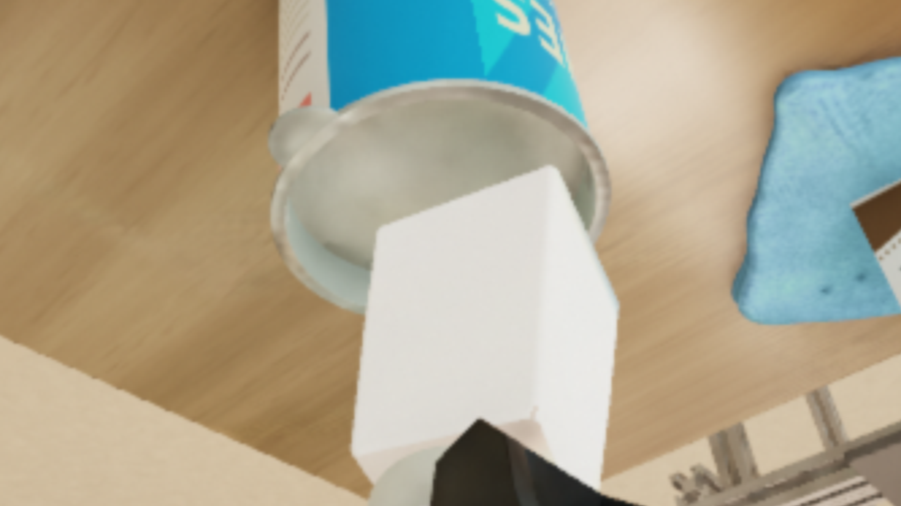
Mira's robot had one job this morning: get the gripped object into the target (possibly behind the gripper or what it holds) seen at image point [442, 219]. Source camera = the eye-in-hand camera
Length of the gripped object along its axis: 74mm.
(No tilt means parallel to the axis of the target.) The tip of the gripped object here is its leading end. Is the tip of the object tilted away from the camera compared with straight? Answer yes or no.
yes
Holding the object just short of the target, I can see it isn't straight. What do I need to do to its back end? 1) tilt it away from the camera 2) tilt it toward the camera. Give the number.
1
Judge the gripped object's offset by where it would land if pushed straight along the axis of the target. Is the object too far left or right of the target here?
right
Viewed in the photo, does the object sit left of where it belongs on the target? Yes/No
No
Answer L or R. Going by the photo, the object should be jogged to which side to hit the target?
L
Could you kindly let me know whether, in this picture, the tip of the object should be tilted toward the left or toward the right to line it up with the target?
The tip should be tilted toward the left.
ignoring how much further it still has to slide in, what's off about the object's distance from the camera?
it's too close
